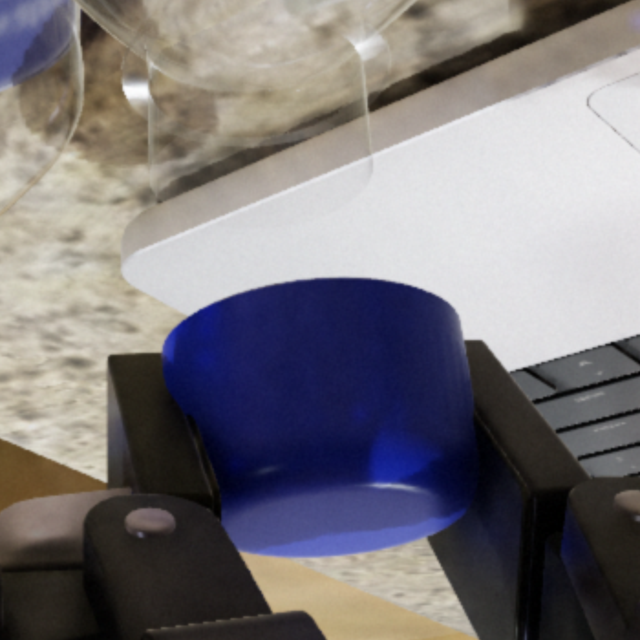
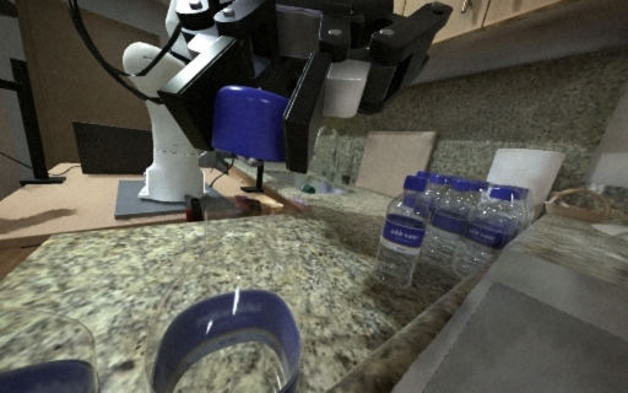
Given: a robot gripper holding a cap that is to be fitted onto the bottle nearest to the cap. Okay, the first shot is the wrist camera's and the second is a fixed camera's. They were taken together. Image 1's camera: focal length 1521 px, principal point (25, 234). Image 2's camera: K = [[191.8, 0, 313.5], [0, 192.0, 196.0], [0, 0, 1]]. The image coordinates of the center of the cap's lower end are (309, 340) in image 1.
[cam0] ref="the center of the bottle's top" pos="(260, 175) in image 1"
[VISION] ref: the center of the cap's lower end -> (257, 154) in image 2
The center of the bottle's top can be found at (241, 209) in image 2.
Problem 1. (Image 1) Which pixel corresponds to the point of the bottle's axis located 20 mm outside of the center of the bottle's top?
(268, 333)
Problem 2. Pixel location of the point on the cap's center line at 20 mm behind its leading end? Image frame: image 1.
(332, 524)
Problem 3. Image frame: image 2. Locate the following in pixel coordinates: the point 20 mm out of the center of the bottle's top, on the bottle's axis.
(244, 158)
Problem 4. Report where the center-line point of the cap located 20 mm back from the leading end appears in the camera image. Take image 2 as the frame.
(264, 97)
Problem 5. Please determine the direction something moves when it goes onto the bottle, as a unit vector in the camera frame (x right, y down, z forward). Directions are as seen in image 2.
[-0.14, 0.96, 0.24]
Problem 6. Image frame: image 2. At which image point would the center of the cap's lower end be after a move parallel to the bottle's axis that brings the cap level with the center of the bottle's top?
(254, 209)
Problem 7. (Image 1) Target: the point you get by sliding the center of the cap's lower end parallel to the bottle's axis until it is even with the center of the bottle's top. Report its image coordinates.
(297, 162)
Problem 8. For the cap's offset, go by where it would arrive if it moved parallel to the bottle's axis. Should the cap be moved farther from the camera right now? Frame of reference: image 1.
Yes
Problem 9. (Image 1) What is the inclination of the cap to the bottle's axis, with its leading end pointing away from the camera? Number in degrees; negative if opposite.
-1
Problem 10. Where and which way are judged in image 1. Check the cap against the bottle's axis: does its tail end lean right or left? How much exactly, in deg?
Right, 3°
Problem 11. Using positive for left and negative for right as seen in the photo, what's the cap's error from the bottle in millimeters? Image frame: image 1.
-4.2 mm
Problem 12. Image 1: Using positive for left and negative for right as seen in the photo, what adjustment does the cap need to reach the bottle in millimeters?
+4.2 mm
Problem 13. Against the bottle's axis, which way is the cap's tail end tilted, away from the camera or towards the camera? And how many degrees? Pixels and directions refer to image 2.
Towards, 2°
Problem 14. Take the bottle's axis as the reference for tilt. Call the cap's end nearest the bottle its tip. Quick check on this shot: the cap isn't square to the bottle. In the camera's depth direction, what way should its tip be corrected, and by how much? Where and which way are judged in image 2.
Toward the camera, 2°
